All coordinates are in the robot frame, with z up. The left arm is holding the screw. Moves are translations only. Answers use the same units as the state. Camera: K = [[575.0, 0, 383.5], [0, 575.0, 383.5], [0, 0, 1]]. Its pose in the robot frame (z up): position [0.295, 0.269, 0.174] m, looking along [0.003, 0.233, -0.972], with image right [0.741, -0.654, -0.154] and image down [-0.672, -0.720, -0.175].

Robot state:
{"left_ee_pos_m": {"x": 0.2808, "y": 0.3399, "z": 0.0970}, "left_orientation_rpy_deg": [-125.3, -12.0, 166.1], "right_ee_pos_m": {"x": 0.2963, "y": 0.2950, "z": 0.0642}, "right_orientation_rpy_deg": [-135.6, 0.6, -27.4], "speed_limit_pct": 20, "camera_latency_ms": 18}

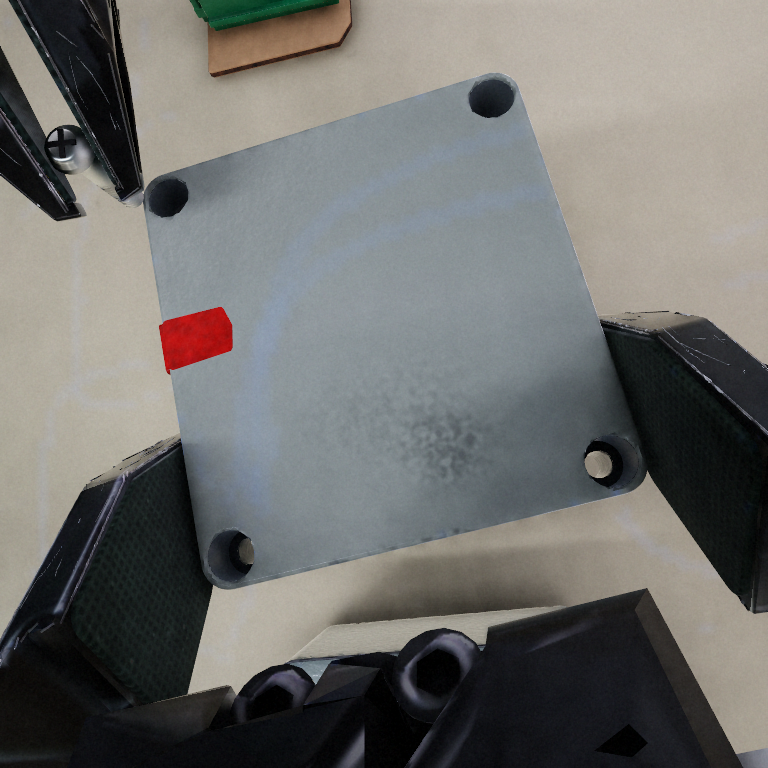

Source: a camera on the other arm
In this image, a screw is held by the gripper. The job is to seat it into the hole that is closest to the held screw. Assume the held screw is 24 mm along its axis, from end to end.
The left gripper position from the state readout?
{"x": 0.2808, "y": 0.3399, "z": 0.0970}
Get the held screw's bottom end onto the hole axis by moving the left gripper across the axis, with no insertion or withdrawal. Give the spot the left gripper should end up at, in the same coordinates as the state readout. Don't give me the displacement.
{"x": 0.2856, "y": 0.3367, "z": 0.0970}
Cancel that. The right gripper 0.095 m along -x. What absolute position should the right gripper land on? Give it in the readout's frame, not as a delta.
{"x": 0.2013, "y": 0.2950, "z": 0.0642}
